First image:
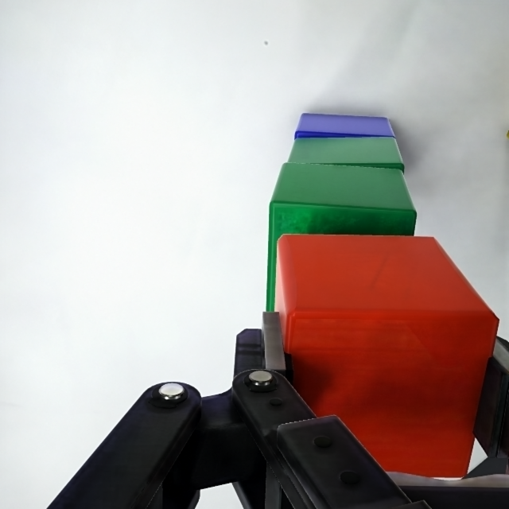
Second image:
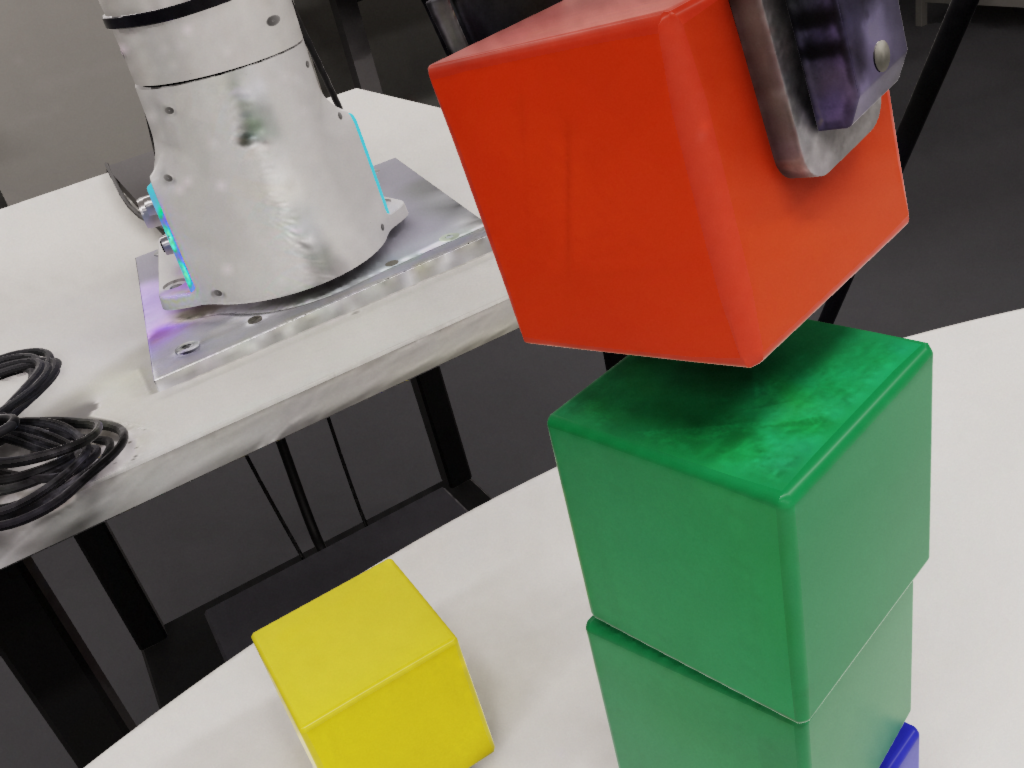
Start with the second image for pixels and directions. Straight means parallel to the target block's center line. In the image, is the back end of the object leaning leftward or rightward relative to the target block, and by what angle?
Leftward, 7°
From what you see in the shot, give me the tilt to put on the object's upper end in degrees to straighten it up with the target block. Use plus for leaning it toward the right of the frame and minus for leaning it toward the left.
7°
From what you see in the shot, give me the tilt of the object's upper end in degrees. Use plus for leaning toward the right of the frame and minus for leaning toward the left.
-7°
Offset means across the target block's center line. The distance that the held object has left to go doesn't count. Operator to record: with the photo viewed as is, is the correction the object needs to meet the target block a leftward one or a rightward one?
Rightward
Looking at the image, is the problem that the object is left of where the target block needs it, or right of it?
It's left of it.
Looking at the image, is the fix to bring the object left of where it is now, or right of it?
The fix is to bring it right.
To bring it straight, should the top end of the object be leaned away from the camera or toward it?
Lean it 3 degrees toward the camera.
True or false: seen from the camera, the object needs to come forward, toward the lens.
True
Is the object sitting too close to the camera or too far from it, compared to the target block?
Too far
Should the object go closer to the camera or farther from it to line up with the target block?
Closer
